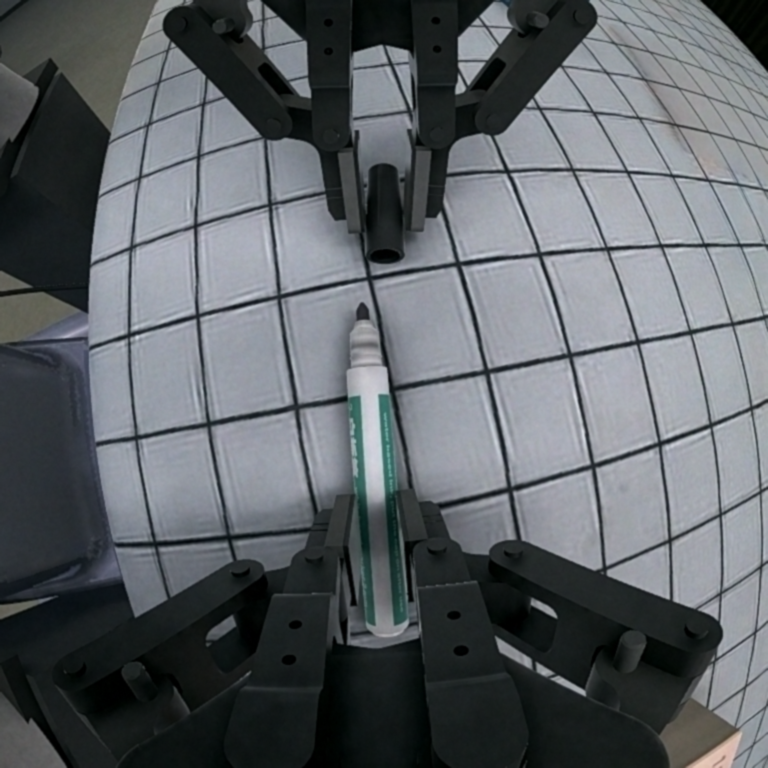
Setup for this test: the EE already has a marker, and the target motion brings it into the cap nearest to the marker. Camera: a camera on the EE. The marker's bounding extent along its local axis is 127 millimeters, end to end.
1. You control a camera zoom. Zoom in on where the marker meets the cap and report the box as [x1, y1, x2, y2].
[290, 180, 450, 340]
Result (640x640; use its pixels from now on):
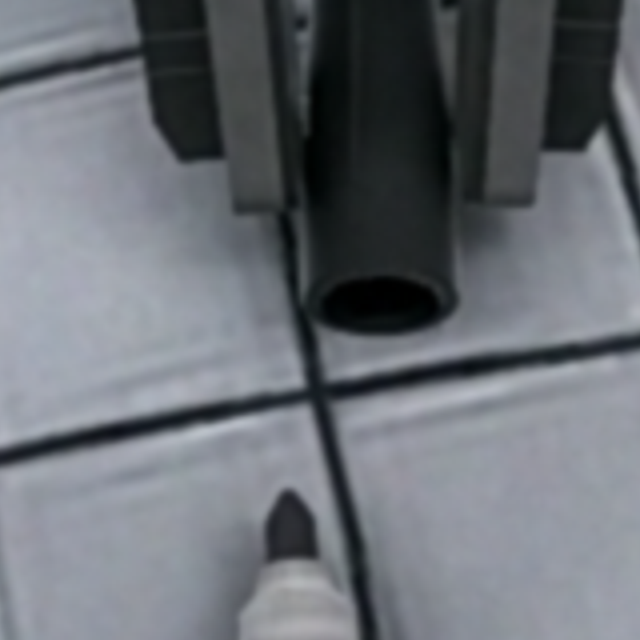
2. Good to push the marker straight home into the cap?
No. Swing the marker's rear end 3.4° left, pivoting on its leading end. Move the marker 9 mm right. Then slide it straight in.
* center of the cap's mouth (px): [381, 304]
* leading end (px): [288, 489]
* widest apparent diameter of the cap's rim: 122 px
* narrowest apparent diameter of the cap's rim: 54 px
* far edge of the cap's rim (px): [379, 331]
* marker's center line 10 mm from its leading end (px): [295, 590]
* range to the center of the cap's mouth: 15.9 cm
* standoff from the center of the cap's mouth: 20 mm
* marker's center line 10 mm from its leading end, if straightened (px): [288, 590]
